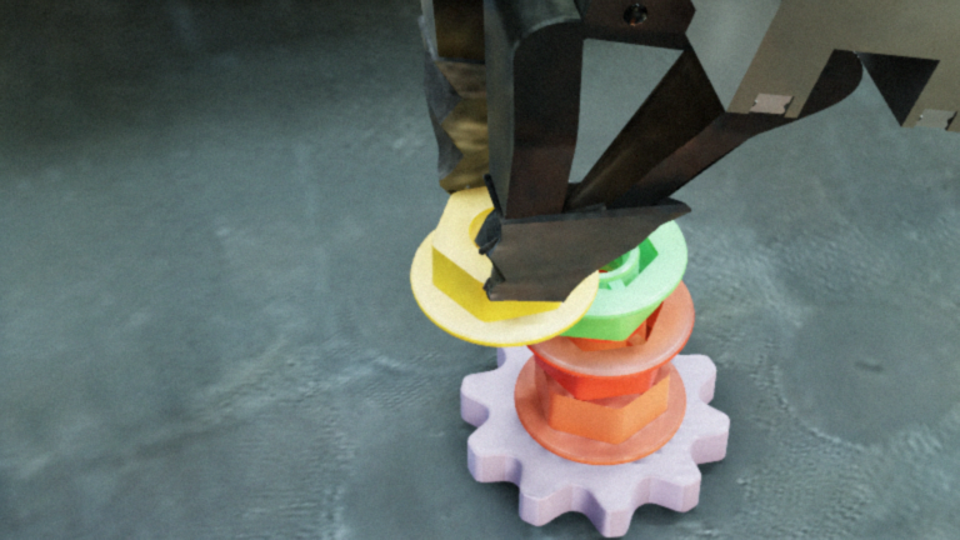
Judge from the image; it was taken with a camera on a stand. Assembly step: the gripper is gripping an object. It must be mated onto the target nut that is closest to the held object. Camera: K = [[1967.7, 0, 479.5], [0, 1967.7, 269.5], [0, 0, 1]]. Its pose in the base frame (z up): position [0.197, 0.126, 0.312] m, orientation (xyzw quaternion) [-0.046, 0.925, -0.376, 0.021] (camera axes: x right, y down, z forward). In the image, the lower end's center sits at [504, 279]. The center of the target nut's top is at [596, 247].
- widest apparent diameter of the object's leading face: 188 px
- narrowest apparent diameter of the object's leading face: 137 px
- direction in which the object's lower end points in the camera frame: [0.01, 0.69, 0.72]
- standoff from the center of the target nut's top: 4 mm
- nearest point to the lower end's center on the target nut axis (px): [596, 232]
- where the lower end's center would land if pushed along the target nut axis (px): [504, 294]

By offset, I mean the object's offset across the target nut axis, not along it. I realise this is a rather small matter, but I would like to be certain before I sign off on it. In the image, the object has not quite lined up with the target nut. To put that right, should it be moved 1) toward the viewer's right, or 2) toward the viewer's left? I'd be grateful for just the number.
1

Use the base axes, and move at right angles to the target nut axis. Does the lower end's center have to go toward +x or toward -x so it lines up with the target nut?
-x

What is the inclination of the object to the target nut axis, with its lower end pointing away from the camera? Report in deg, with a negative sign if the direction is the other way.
1

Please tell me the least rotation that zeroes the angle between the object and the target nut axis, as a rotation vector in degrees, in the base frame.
[1, 0, 0]

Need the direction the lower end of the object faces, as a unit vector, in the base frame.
[0.00, -0.01, -1.00]

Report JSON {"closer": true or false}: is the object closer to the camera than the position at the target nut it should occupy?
{"closer": true}

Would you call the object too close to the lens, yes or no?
Yes

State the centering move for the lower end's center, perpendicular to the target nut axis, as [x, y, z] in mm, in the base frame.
[-16.0, -13.8, 0.0]
